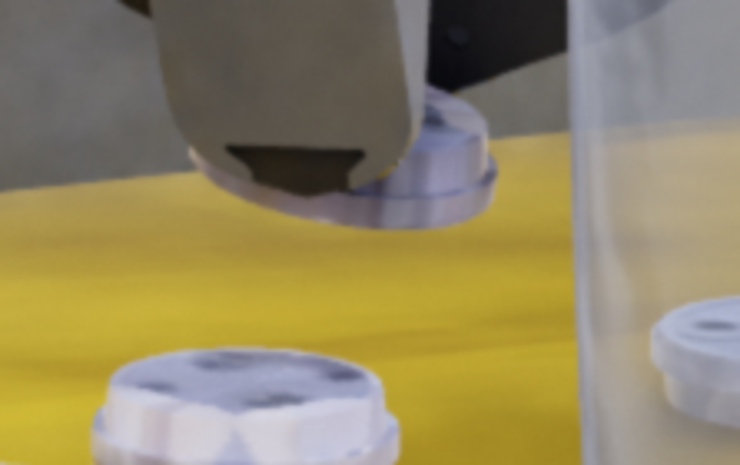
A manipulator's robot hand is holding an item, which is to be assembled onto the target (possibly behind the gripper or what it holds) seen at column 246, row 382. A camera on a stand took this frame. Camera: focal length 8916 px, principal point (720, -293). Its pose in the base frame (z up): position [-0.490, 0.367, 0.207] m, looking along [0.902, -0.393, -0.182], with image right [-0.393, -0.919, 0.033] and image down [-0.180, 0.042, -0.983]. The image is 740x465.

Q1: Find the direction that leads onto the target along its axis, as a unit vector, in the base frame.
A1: [0.00, 0.00, -1.00]

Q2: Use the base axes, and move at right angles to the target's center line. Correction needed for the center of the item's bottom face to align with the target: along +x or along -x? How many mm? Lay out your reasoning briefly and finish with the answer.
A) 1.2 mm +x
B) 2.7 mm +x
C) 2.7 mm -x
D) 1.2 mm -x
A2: Move right ≈ -7.5 mm, along [-0.36, -0.93, 0.00]
Move to the far side ≈ -5.8 mm, along [0.93, -0.36, 0.00]
x: -7.5 × -0.36 + -5.8 × 0.93 = -2.7 mm
=> C

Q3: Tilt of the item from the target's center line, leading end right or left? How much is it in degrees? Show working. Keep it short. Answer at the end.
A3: Leading end at (340, 179)
10 mm back along its center line: (359, 67)
If it were straight, that would be at (343, 64)
The difference has a component of 15.5 px right
At about 11.88 px/mm, that's 15.5 / 11.88 = 1.3 mm
Its back end leans asin(1.3 / 10) = 7° that way, so its leading end points left
=> Left, 7°

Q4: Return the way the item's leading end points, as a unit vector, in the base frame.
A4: [0.12, 0.10, -0.99]

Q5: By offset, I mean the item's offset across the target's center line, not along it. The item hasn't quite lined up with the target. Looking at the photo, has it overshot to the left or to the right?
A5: It has overshot to the right.

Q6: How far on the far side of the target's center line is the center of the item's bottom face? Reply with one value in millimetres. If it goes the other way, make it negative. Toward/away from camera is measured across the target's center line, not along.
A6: 5.8

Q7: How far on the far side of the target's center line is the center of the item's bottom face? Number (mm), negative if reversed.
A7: 5.8

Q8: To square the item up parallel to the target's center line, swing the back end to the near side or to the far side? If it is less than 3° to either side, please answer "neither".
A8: Far side

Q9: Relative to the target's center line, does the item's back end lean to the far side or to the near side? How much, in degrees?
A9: Near side, 4°
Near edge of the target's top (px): (244, 418)
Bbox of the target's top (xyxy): [108, 347, 383, 418]
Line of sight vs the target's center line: 75°
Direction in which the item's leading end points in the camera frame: [-0.17, 0.95, 0.25]
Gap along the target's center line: 16.2 mm
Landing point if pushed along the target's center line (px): (335, 366)
